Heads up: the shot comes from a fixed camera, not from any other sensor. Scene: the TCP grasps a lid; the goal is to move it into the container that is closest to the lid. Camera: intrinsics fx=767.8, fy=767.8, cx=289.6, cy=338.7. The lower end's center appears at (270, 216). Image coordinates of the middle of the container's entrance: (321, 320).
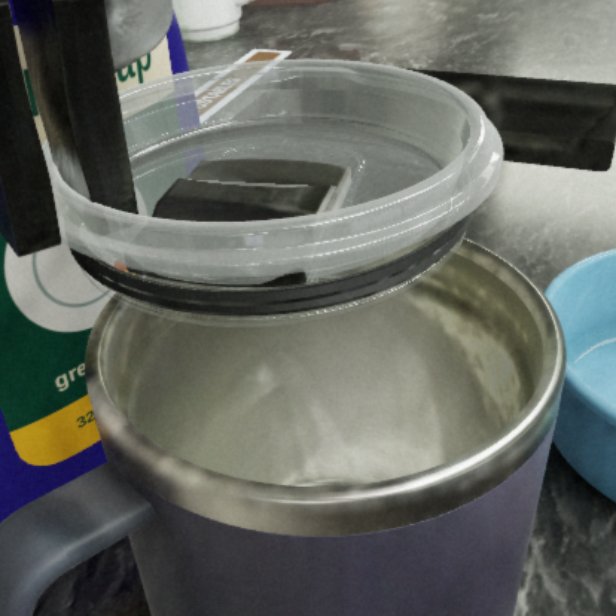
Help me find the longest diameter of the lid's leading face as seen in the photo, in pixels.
393 px

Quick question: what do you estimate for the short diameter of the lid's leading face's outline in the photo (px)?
183 px

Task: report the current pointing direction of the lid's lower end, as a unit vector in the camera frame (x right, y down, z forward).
[0.07, 0.81, 0.59]

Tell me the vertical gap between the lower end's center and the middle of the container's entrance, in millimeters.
12 mm

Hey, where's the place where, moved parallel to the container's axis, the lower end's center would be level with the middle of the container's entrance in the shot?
(274, 268)

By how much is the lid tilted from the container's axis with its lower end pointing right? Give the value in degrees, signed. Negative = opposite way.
1

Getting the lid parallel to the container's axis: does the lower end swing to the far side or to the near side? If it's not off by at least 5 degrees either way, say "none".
none

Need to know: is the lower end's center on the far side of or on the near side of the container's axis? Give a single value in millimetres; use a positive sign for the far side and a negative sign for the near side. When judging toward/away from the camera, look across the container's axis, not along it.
20

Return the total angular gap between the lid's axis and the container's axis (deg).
1 degree
